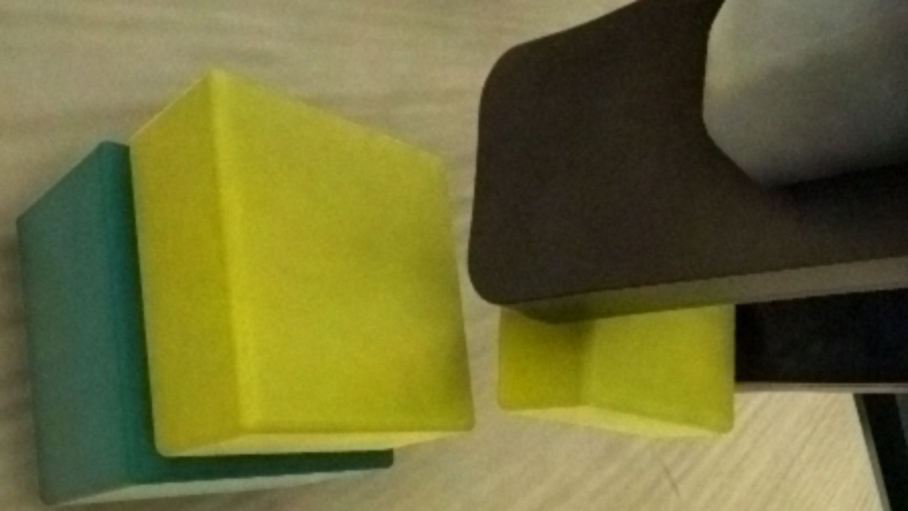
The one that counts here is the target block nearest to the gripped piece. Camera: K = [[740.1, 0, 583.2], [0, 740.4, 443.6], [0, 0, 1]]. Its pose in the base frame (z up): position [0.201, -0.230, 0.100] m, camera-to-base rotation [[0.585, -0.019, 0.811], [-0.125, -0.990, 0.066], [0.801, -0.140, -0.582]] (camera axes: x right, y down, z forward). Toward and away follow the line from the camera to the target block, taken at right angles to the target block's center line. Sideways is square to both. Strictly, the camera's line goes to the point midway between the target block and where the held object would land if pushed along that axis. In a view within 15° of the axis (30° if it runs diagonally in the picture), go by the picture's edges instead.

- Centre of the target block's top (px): (364, 271)
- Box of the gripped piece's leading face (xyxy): [490, 70, 656, 438]
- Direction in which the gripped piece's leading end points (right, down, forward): [-0.80, 0.03, 0.60]
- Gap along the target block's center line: 0.0147 m
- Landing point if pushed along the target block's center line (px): (487, 310)
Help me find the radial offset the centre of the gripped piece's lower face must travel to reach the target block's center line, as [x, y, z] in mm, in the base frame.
[-17.5, 1.8, 0.0]
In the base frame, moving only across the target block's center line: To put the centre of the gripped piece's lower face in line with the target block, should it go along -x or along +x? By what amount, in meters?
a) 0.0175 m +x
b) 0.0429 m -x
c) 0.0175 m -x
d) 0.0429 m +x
c
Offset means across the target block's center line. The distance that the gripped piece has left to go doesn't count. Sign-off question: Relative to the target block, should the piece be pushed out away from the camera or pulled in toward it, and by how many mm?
In toward the camera, 15.4 mm
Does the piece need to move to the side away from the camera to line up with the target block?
No
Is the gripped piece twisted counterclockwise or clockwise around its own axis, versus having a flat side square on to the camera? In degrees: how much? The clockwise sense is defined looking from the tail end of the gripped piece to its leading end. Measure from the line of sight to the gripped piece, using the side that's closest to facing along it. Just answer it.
Clockwise, 21.6 deg
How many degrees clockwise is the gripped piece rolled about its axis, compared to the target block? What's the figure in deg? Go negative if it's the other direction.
+5.9
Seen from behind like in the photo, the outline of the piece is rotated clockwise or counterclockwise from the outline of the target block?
clockwise
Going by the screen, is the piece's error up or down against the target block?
The error is down on the screen.
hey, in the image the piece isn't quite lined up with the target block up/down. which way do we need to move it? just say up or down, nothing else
up
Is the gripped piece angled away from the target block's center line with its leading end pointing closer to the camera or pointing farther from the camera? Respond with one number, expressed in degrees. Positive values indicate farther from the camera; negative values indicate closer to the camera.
+3.2
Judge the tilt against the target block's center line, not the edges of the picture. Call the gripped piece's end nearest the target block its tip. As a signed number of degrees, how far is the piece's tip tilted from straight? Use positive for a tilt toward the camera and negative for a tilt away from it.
-3.2°
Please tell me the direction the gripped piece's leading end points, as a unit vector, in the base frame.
[0.02, 0.11, -0.99]
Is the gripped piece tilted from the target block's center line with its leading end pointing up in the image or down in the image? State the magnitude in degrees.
Up, 5.3 deg
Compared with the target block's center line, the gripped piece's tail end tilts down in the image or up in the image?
Down
